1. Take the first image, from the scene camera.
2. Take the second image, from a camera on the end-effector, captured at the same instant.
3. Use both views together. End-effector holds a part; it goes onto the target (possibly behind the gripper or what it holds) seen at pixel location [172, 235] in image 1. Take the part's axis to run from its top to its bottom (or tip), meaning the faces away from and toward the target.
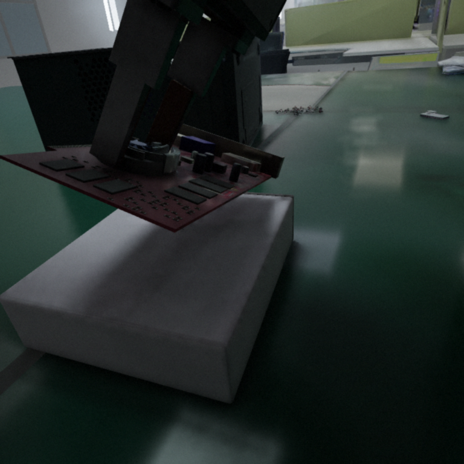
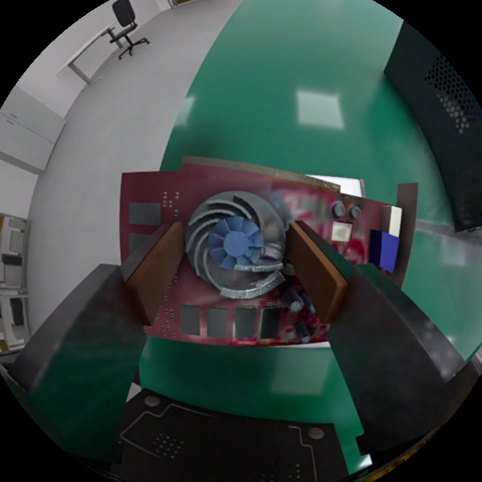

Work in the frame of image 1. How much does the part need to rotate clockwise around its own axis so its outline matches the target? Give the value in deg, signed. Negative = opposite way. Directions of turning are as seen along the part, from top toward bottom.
-1.0
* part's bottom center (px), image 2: (277, 268)

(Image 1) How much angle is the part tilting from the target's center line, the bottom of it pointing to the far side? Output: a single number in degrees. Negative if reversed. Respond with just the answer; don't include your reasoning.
-2.2

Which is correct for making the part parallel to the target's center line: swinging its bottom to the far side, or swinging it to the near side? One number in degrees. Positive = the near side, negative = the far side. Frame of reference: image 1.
-2.2
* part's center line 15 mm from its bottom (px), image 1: (176, 146)
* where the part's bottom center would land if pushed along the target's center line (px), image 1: (183, 232)
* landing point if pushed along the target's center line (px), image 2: (275, 267)

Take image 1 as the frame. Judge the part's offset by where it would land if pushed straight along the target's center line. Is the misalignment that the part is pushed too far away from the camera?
Yes
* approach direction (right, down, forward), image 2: [0.17, 0.12, 0.98]
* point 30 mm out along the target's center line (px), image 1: (165, 198)
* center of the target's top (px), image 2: (268, 259)
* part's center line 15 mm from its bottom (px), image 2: (284, 279)
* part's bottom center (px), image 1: (172, 168)

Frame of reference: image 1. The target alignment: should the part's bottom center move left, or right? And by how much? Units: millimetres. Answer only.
left, 8.2 mm

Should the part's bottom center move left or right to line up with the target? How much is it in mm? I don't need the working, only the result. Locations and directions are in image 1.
left, 8.2 mm

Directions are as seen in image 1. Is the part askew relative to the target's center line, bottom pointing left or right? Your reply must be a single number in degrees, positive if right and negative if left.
-20.9

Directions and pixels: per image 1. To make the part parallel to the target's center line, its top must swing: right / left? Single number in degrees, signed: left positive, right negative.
+20.9
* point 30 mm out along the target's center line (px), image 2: (267, 257)
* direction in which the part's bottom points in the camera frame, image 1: [-0.26, 0.89, 0.38]
